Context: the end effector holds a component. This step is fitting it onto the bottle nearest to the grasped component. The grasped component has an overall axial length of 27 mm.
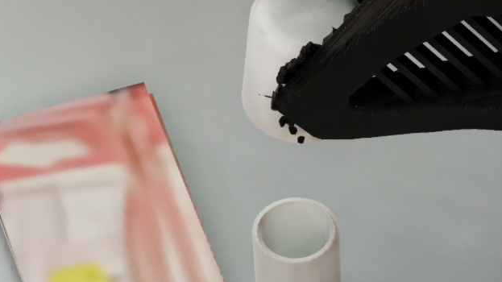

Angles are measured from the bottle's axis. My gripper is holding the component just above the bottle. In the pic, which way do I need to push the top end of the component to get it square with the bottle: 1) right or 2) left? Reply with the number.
2
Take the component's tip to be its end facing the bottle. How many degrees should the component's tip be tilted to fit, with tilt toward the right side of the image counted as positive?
6°
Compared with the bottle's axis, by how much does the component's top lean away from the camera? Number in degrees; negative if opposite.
-1
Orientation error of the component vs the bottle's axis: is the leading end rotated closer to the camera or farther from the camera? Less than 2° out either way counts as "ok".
ok
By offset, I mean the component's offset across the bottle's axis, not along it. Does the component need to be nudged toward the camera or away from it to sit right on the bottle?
Toward it
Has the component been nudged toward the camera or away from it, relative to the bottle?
Away from it
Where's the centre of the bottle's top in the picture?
(295, 231)
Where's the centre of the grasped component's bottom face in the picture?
(298, 99)
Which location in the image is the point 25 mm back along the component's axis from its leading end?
(308, 18)
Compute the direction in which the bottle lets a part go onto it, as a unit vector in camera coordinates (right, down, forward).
[0.08, 0.67, 0.74]
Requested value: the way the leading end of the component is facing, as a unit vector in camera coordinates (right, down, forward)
[-0.03, 0.66, 0.75]
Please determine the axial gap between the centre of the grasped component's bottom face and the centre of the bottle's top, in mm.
39.1 mm
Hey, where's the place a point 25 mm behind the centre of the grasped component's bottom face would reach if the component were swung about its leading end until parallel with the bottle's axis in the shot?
(294, 17)
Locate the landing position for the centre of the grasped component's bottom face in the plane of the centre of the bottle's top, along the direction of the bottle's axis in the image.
(304, 218)
